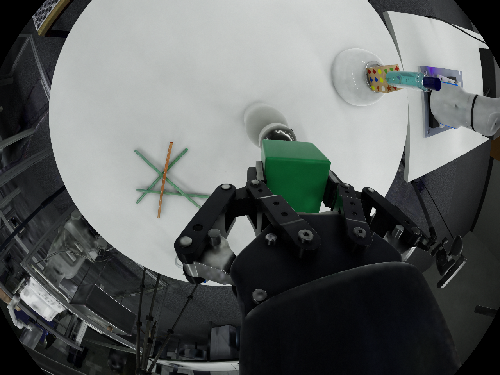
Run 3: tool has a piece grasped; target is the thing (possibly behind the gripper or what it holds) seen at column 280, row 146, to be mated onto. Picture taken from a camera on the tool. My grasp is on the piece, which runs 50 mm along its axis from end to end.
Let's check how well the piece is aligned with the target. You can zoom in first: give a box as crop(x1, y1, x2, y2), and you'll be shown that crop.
crop(240, 90, 350, 200)
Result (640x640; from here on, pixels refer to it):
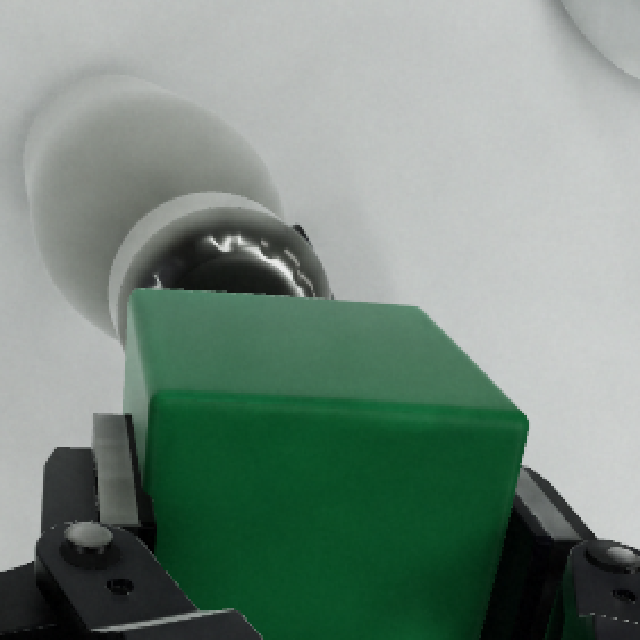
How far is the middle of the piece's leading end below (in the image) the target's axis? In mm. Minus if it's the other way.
+12
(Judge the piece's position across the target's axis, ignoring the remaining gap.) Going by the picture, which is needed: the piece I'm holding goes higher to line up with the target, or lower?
higher
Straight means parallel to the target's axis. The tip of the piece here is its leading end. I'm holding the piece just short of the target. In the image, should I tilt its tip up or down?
Down
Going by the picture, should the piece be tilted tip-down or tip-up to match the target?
tip-down
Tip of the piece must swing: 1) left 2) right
1
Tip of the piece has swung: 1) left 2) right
2
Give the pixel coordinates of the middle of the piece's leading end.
(264, 434)
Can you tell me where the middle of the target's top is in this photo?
(236, 326)
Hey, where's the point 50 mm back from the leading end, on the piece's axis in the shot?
(324, 583)
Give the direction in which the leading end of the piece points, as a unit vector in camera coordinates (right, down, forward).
[0.01, -0.50, 0.87]
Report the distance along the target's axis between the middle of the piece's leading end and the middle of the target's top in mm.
26 mm
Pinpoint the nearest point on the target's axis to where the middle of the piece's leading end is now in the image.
(267, 369)
